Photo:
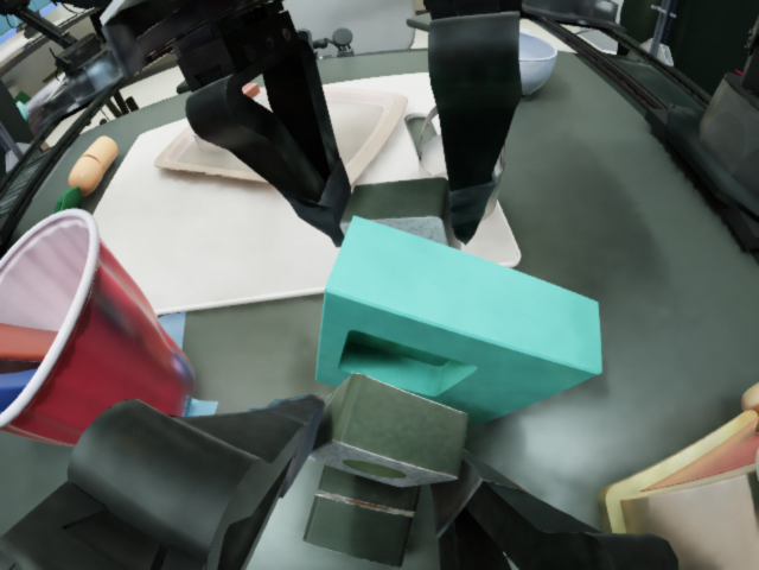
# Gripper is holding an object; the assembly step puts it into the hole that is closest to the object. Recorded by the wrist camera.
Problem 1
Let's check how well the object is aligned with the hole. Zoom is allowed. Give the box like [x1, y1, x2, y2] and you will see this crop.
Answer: [270, 300, 520, 550]
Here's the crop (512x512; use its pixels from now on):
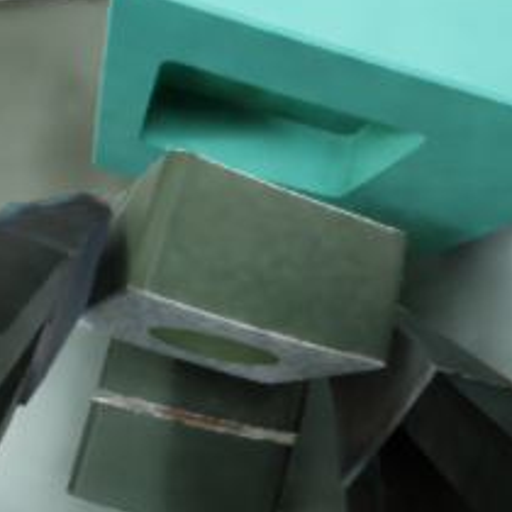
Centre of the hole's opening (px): (266,141)
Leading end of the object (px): (244,218)
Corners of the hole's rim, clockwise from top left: (162,56), (431,137), (339,199), (137,140)
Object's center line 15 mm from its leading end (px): (222,308)
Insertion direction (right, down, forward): [0.24, -0.82, 0.53]
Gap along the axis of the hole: 13.3 mm
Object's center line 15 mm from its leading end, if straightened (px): (221,310)
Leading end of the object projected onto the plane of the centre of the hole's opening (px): (263,140)
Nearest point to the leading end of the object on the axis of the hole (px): (247,218)

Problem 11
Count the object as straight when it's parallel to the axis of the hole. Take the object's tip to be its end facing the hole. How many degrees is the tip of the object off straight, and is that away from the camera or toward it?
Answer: 7°, away from the camera

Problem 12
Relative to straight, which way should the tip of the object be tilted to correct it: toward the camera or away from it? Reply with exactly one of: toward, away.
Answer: toward

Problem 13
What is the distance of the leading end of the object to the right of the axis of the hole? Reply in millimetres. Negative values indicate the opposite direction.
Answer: -0.4

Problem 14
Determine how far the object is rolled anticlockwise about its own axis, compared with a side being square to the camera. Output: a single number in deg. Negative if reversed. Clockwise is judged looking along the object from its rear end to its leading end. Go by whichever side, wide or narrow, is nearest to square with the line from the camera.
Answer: -20

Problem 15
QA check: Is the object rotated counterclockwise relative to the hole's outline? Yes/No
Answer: No

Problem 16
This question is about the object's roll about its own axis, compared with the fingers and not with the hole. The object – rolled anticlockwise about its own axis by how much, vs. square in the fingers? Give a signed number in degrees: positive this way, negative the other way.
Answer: -8

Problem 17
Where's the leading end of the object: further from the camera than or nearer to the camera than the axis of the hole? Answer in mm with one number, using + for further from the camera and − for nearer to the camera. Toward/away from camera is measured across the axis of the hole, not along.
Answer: 0.0
